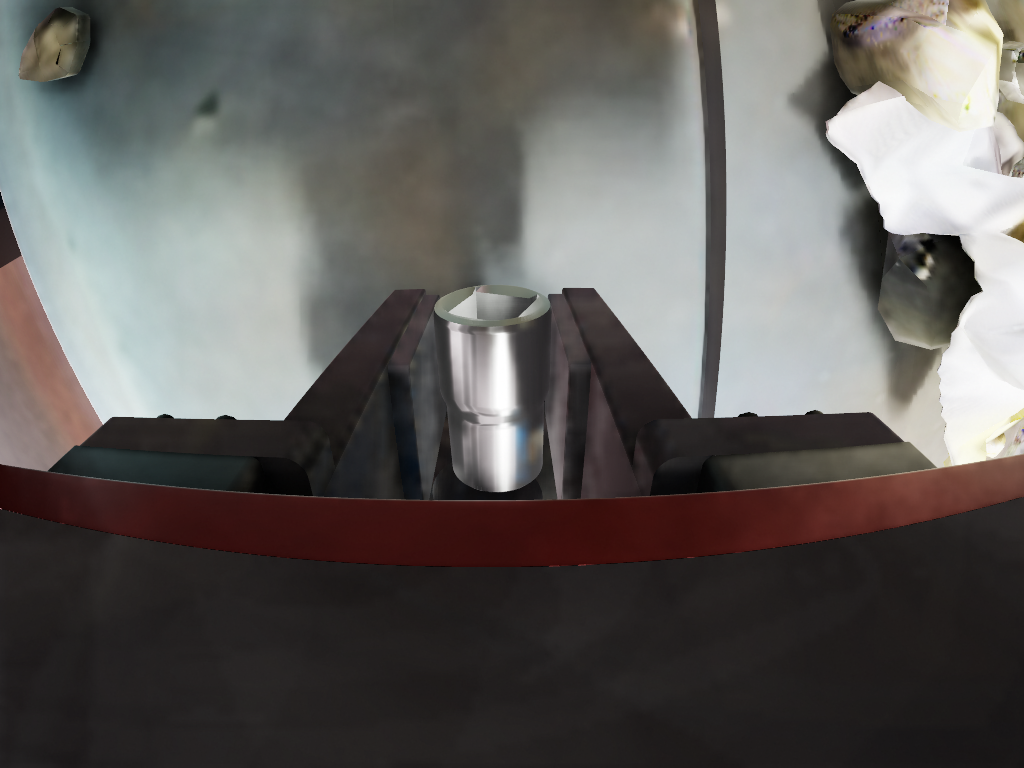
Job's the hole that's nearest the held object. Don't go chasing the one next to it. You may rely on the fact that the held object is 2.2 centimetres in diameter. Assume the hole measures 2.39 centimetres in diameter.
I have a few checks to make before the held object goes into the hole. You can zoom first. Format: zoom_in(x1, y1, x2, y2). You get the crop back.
zoom_in(350, 280, 770, 700)
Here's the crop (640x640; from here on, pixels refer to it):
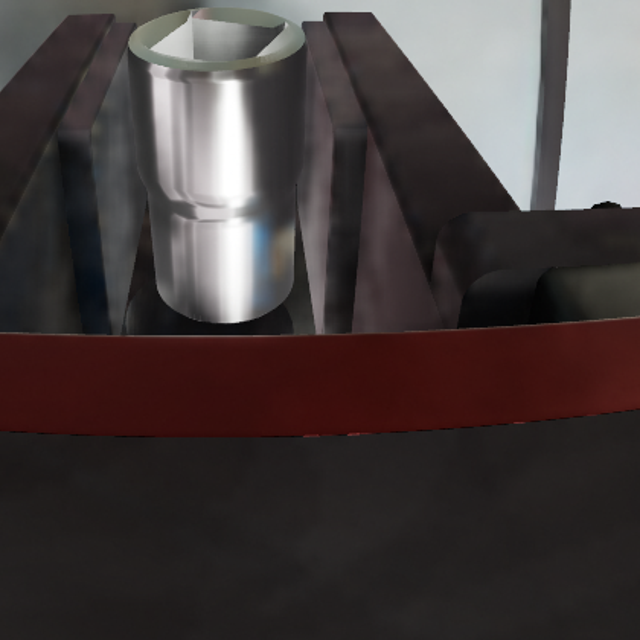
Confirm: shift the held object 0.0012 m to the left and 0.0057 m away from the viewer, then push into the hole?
No. That move goes the wrong way. Swing the held object's back end 8.3° to the right and 2.9° toward the viewer, pivoting on its leading end. Shift the held object 0.0012 m to the left and 0.0057 m toward the viewer. Then guide it straight in.
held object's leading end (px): [225, 281]
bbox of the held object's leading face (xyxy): [157, 242, 293, 327]
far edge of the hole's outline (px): [218, 268]
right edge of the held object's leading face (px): [293, 283]
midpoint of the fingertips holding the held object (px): [220, 113]
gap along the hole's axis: 0.0032 m
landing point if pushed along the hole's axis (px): [222, 297]
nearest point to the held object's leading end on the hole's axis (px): [212, 307]
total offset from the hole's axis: 0.0058 m
